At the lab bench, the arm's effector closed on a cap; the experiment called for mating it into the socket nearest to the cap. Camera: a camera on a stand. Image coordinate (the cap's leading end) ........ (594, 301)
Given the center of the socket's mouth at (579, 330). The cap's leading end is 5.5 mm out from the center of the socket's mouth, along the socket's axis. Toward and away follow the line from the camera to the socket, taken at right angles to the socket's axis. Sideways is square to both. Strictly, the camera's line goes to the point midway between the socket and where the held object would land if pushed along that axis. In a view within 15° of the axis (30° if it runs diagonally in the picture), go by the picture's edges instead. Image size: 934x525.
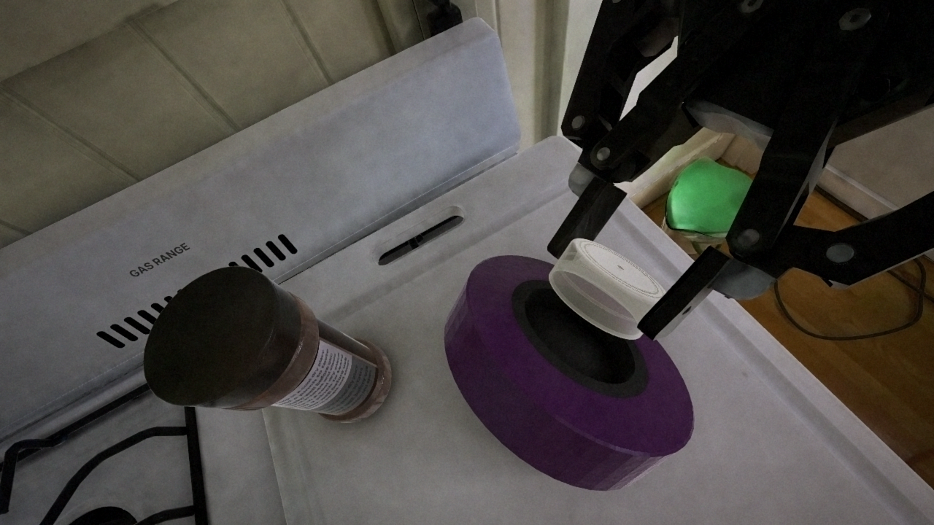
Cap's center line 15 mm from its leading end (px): (615, 273)
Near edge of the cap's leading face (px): (581, 316)
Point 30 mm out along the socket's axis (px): (627, 271)
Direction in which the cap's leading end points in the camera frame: [-0.43, 0.80, 0.43]
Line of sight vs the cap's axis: 70.3°
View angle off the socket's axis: 61.2°
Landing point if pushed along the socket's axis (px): (586, 310)
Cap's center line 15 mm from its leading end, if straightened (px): (615, 274)
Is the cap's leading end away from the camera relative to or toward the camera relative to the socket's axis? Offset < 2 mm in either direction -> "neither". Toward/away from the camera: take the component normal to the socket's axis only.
Away
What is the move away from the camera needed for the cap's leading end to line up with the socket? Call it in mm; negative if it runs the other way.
-18
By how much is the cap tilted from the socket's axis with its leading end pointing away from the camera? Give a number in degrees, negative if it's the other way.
-4.3
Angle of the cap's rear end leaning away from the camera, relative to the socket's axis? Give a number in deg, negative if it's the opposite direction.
4.3
